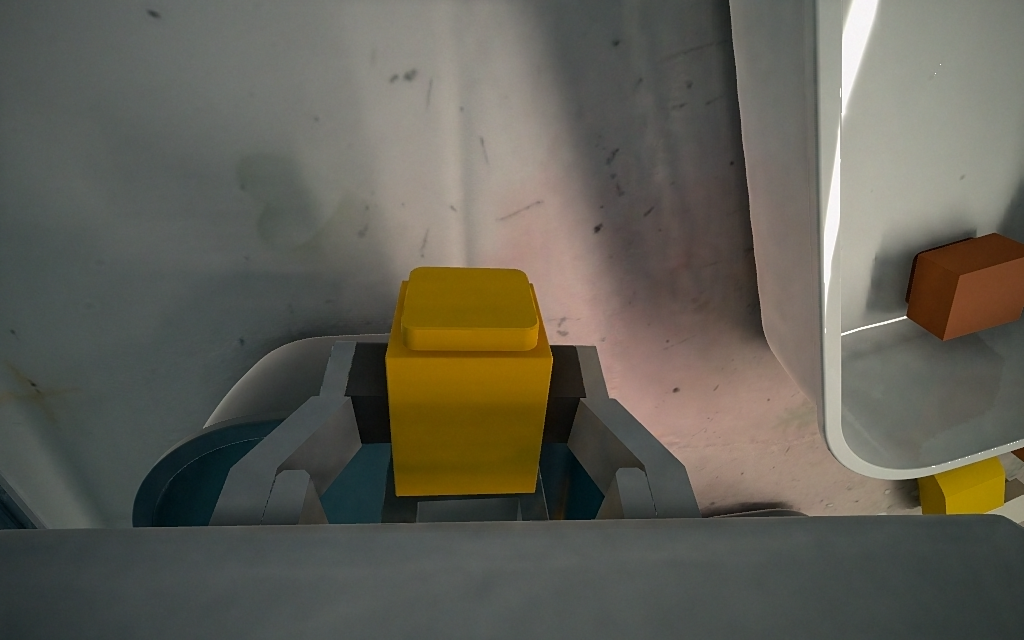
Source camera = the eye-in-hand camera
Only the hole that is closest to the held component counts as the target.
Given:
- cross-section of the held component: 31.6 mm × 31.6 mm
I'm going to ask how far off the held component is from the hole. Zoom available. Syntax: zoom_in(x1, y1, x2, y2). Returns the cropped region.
zoom_in(260, 170, 730, 640)
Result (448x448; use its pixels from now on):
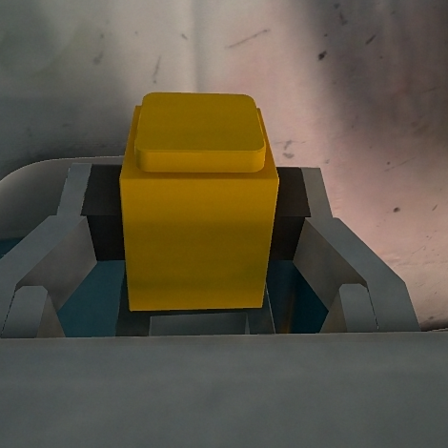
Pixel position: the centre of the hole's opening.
(200, 357)
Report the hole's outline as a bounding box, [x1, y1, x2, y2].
[143, 312, 259, 414]
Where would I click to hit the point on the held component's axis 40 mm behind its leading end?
(199, 131)
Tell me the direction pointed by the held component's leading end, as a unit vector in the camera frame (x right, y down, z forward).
[-0.07, 0.85, 0.52]
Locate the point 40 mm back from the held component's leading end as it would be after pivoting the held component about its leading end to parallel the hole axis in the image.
(197, 131)
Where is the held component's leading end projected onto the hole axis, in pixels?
(202, 262)
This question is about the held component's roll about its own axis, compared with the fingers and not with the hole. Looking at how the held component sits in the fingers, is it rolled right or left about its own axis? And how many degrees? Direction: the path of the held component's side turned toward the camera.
right, 1 degree
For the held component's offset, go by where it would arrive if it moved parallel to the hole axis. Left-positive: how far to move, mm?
-1.8 mm
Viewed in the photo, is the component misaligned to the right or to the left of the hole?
Left
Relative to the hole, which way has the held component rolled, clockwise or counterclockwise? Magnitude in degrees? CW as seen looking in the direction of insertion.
clockwise, 1 degree
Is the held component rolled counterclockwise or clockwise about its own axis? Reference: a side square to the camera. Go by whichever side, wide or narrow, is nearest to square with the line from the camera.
counterclockwise
